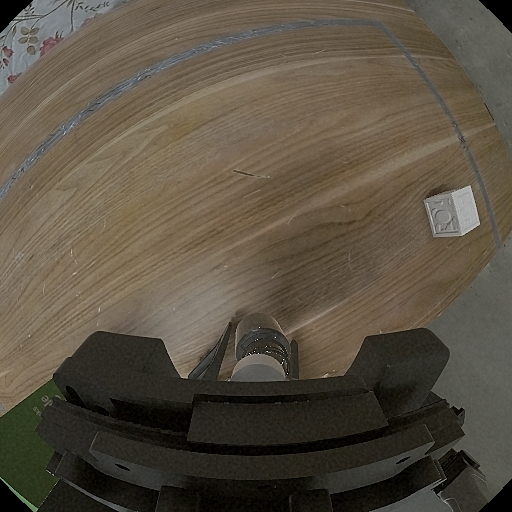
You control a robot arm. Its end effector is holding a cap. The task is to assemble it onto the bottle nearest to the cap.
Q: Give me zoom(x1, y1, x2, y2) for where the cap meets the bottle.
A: zoom(210, 320, 320, 430)
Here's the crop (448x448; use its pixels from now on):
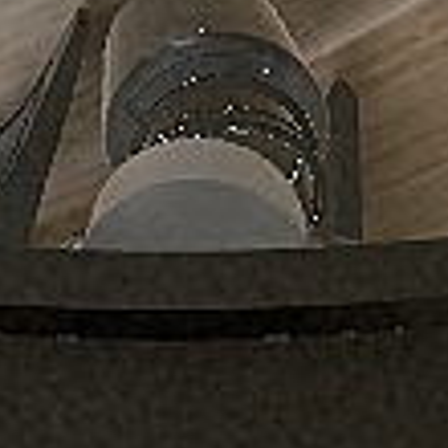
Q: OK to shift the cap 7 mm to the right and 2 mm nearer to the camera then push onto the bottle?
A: No. Tilt the cap's rear end 5° to the right and 7° further from the camera, pivoting on its leading end. Then make that move, and slide it straight on.
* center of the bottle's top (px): (235, 205)
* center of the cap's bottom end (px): (198, 234)
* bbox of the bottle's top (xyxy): [141, 123, 327, 280]
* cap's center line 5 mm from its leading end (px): (197, 246)
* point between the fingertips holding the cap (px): (188, 253)
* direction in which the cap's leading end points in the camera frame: [0.04, 0.07, 1.00]
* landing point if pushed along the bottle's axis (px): (196, 224)
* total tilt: 9°
